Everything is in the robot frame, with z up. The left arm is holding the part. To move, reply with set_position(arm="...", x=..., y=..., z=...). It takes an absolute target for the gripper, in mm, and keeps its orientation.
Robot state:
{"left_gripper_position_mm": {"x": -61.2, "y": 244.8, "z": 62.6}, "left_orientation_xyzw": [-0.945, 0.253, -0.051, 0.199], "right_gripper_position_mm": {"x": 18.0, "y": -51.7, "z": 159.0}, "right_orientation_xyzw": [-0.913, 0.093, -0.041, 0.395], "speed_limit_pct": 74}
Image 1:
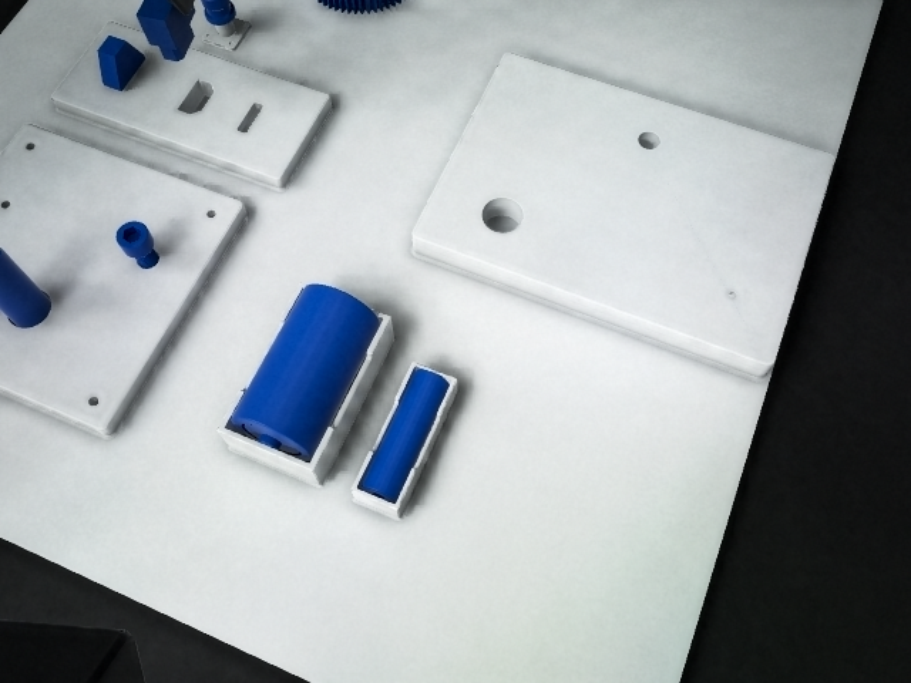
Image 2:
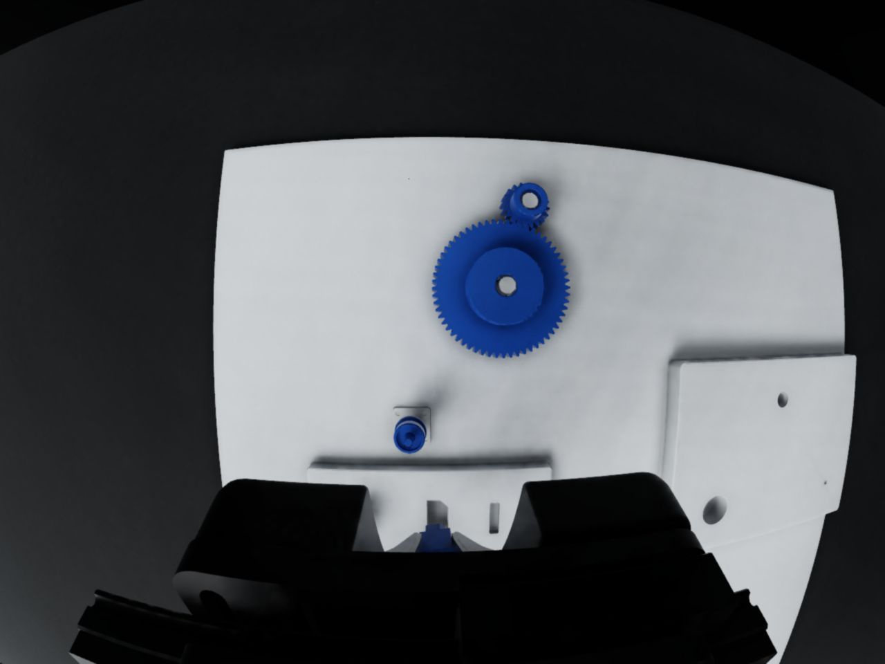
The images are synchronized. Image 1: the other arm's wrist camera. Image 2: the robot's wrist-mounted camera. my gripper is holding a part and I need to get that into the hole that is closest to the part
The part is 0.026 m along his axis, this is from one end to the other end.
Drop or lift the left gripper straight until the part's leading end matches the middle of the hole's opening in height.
set_position(arm="left", x=-61.2, y=244.8, z=32.9)
